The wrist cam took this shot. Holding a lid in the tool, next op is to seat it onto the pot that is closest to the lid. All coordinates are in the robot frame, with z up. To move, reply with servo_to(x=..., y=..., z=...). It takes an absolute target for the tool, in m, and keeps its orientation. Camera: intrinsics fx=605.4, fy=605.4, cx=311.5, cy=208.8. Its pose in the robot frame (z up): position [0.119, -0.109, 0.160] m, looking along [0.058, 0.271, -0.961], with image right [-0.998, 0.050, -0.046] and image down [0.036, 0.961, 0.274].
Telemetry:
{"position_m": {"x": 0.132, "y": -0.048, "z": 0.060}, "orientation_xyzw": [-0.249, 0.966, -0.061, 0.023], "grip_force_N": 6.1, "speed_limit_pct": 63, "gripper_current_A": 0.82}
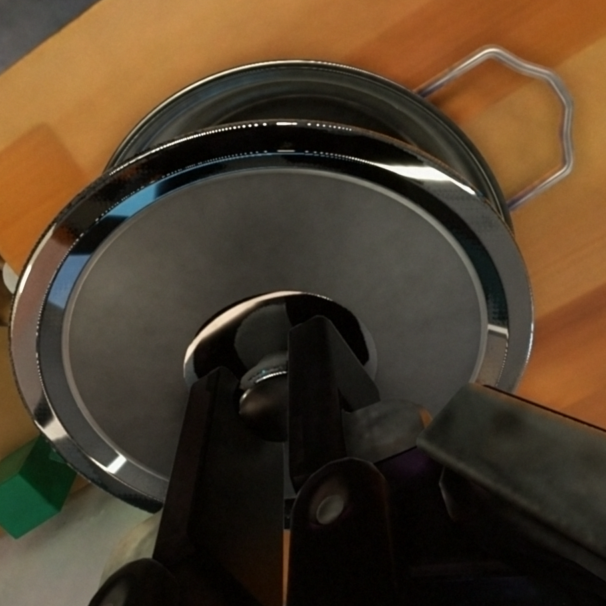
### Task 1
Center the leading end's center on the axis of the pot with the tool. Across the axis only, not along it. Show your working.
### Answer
Now at {"x": 0.132, "y": -0.048, "z": 0.060}
Move by {"x": -0.002, "y": -0.006, "z": 0.000}
x: 0.132 - 0.002 = 0.130
y: -0.048 - 0.006 = -0.054
z: 0.060 + 0.000 = 0.060
So: servo_to(x=0.130, y=-0.054, z=0.060)
